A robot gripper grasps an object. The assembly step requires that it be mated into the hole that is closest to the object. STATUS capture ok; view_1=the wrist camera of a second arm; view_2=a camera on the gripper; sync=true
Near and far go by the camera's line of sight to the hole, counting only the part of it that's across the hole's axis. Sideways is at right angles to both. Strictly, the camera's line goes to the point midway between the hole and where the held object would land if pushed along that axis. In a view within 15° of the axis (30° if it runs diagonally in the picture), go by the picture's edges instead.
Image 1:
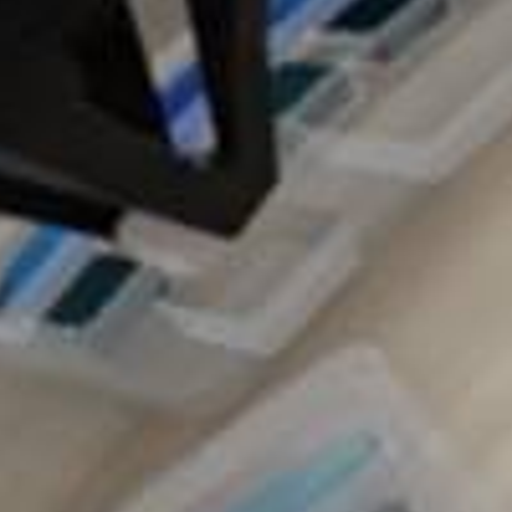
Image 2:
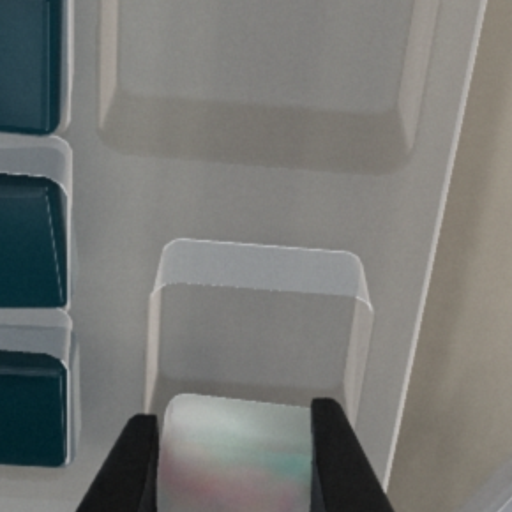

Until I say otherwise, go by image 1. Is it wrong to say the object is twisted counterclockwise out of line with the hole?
Yes
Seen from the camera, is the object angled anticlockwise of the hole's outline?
No
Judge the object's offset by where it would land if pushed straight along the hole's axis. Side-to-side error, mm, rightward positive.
-4.0 mm
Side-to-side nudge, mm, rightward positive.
4.0 mm
